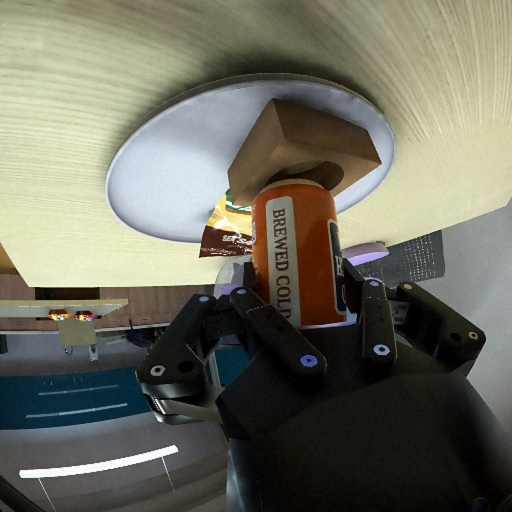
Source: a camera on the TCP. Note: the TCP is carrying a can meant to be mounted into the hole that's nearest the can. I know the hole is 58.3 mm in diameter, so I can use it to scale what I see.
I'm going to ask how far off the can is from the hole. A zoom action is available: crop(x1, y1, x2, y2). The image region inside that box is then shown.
crop(160, 90, 420, 350)
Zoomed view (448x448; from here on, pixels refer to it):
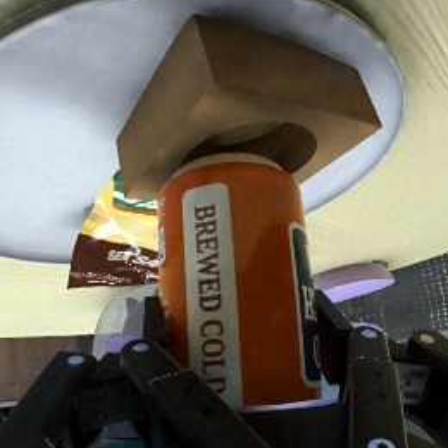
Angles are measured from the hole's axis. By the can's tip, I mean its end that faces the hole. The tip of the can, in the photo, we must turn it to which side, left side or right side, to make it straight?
left
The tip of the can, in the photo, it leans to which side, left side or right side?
right
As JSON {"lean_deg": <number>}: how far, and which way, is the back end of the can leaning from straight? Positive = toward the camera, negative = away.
{"lean_deg": 3}
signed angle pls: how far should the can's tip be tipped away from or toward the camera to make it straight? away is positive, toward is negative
-3°
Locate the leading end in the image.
(227, 180)
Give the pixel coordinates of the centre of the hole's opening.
(249, 161)
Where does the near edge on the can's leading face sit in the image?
(218, 152)
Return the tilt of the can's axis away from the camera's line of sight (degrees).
63
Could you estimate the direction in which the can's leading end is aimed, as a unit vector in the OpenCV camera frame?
[-0.03, -0.97, 0.24]
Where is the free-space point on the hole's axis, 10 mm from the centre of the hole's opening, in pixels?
(255, 182)
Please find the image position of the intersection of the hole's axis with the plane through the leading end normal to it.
(252, 174)
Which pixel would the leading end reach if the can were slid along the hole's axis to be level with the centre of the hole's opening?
(224, 167)
